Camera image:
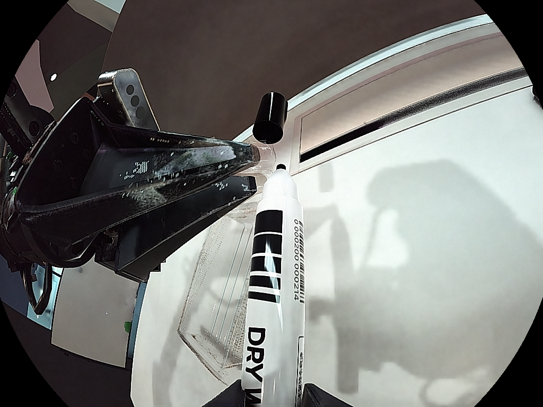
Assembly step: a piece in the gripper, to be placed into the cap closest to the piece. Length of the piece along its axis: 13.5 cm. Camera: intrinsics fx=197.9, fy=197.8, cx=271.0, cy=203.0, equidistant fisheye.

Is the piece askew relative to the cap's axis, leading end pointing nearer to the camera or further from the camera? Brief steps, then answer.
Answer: If it were straight, the piece would be seen about 47° from end-on
It's seen about 42° from end-on
Its tail end leans 47 - 42 = 5° nearer to the camera, so its leading end points further from the camera
=> Further
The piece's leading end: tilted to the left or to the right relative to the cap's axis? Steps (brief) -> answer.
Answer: Leading end at (281, 164)
50 mm back along its center line: (276, 289)
If it were straight, that would be at (267, 290)
The difference has a component of 7.8 px to the right
At about 3.46 px/mm, that's 7.8 / 3.46 = 2.3 mm
Its tail end leans asin(2.3 / 50) = 3° that way, so its leading end points to the left
=> Left
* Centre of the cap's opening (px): (267, 132)
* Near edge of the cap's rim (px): (268, 121)
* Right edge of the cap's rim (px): (281, 135)
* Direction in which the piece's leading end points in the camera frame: [0.05, -0.80, 0.60]
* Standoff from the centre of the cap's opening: 20.0 mm
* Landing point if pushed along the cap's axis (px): (284, 134)
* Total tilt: 6°
